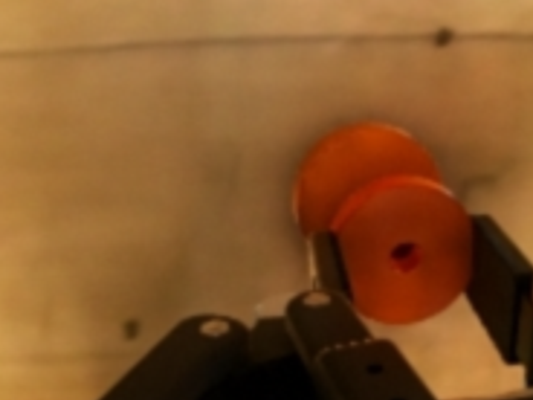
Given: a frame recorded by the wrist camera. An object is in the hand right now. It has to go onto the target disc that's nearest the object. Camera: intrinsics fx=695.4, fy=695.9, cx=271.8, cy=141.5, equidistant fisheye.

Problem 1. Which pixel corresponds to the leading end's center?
(398, 244)
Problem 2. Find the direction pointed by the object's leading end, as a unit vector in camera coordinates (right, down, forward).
[-0.02, -0.20, 0.98]
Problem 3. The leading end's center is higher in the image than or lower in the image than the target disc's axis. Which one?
Lower
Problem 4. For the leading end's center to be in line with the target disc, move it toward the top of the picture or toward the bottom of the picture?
Up
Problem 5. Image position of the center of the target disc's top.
(372, 203)
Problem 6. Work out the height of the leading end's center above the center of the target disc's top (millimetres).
5.0
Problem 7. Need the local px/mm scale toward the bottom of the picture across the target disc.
3.8
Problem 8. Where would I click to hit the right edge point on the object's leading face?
(468, 242)
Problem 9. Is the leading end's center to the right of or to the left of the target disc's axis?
Right
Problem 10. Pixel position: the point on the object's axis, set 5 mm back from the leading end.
(402, 251)
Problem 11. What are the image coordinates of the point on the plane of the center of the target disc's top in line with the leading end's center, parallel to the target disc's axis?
(393, 237)
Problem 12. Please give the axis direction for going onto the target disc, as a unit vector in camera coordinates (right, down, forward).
[-0.13, -0.26, 0.96]
